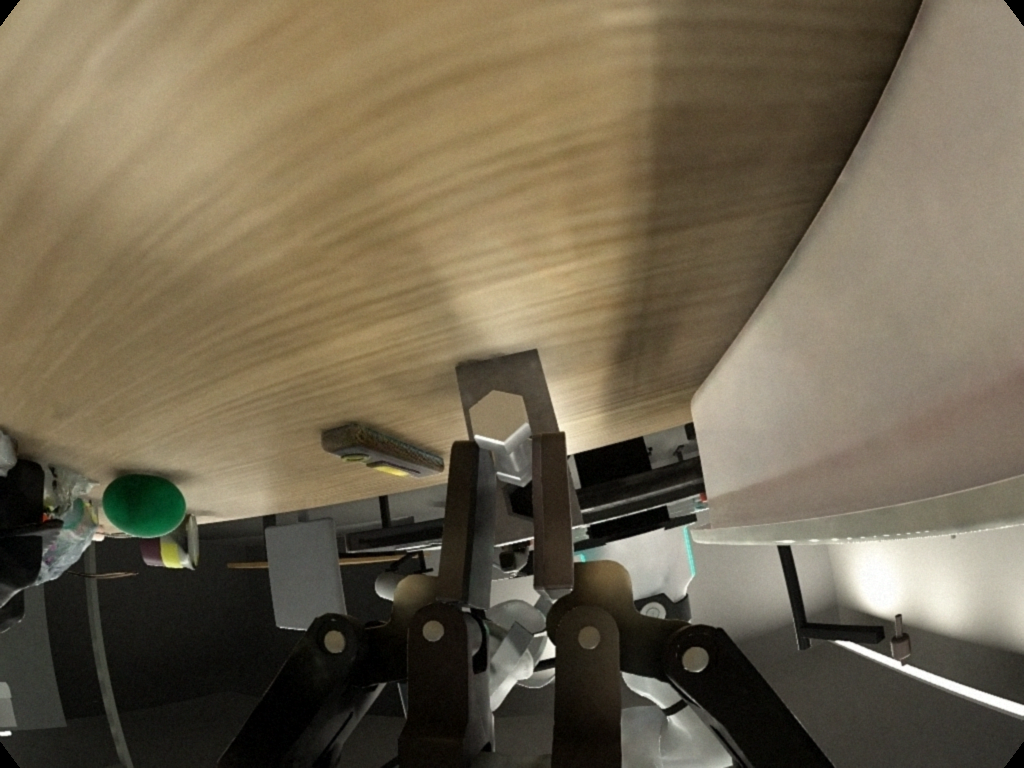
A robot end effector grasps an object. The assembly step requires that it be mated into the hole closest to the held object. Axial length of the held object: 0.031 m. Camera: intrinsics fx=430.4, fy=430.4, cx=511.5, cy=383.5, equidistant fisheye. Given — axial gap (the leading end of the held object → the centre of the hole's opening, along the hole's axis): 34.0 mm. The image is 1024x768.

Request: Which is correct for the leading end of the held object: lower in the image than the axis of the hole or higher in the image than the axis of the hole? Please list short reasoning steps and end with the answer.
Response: Leading end at (518, 464), hole at (528, 496)
Gap along the axis ≈ 34.0 mm
Pushed straight in, it lands at (521, 482)
Its miss has a component of 14.1 px up in the image
Scale that way ≈ 2.82 px/mm
Offset = 14.1 / 2.82 = 5.0 mm
Answer: higher

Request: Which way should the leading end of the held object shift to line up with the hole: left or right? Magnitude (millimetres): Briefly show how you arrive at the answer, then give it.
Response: Leading end at (518, 464), hole at (528, 496)
Gap along the axis ≈ 34.0 mm
Pushed straight in, it lands at (521, 482)
Its miss has a component of 7.1 px left
Scale that way ≈ 2.87 px/mm
Offset = 7.1 / 2.87 = 2.5 mm
Answer: 2.5 mm right

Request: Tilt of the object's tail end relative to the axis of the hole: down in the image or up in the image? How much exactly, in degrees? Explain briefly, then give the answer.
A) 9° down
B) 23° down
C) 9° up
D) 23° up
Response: Leading end at (518, 464)
30 mm back along its center line: (498, 418)
If it were straight, that would be at (514, 437)
The difference has a component of 20.7 px up in the image
At about 4.62 px/mm, that's 20.7 / 4.62 = 4.5 mm
Its tail end leans asin(4.5 / 30) = 9° that way, so its leading end points down in the image
Answer: C

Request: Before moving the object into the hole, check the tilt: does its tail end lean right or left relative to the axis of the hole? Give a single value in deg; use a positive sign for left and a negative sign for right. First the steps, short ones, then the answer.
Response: Leading end at (518, 464)
30 mm back along its center line: (498, 418)
If it were straight, that would be at (514, 437)
The difference has a component of 15.9 px left
At about 4.79 px/mm, that's 15.9 / 4.79 = 3.3 mm
Its tail end leans asin(3.3 / 30) = 6° that way, so its leading end points right
Answer: +6

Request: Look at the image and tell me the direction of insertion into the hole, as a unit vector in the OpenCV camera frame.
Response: [0.04, 0.36, 0.93]

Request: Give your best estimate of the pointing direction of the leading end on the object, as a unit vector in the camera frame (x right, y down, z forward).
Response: [0.15, 0.49, 0.86]
